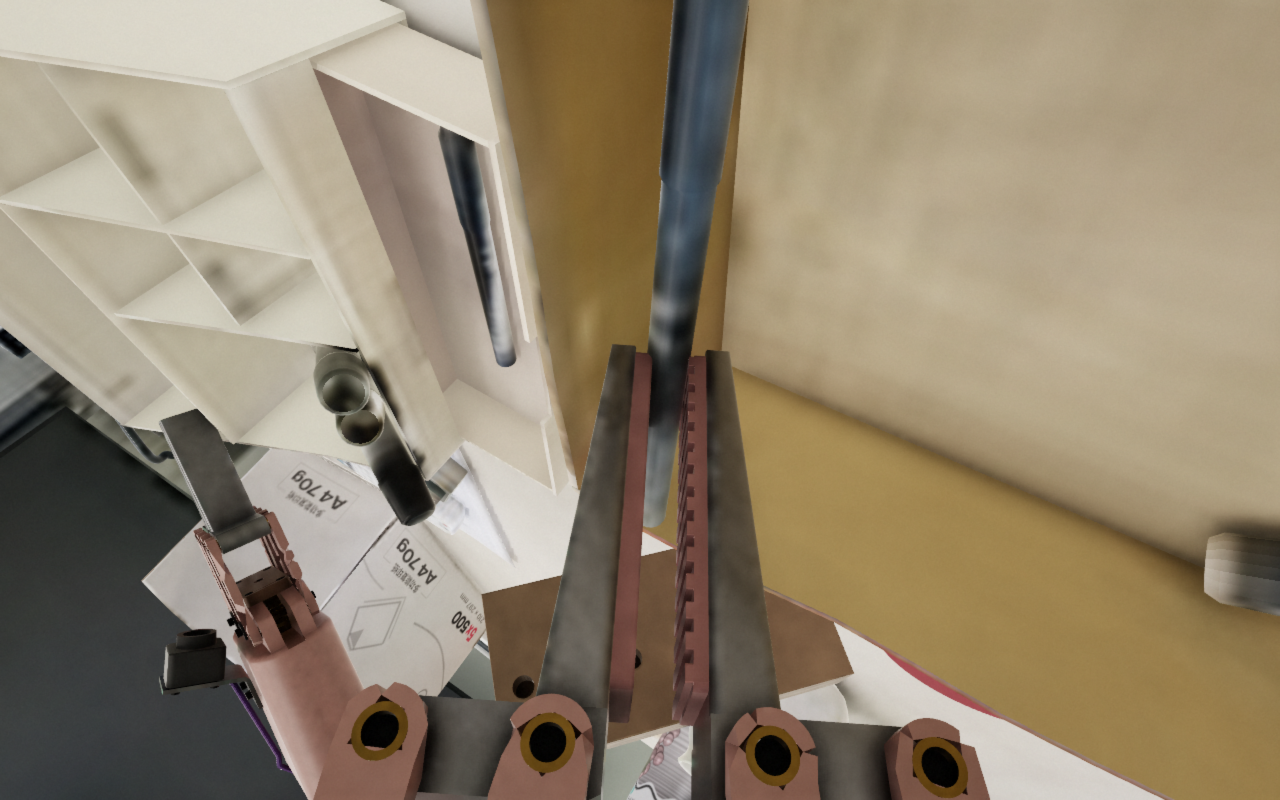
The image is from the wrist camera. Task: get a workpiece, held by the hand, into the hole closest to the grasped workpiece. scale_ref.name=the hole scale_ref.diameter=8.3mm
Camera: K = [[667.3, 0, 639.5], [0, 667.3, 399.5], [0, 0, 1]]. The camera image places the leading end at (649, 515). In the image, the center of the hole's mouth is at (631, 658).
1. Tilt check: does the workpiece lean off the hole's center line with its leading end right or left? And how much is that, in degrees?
Left, 0.5°
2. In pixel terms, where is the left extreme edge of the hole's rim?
(620, 658)
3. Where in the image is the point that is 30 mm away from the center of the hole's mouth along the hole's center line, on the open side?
(633, 641)
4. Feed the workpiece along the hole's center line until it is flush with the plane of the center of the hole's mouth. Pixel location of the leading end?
(633, 634)
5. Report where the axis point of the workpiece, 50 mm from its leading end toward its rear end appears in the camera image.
(665, 383)
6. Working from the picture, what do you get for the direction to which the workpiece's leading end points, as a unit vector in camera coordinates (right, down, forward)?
[-0.05, 0.63, 0.77]
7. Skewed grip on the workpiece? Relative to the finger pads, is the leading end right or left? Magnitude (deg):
Left, 0.1°
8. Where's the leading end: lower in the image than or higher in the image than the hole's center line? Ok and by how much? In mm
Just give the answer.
Higher, 9 mm
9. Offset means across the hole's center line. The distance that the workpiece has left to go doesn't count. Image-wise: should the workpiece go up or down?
Down
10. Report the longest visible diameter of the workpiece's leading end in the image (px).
32 px
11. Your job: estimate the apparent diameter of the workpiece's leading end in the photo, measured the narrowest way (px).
28 px
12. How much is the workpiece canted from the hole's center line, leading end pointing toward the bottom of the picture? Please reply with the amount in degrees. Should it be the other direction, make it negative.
7.0
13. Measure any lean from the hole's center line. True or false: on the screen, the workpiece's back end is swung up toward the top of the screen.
True
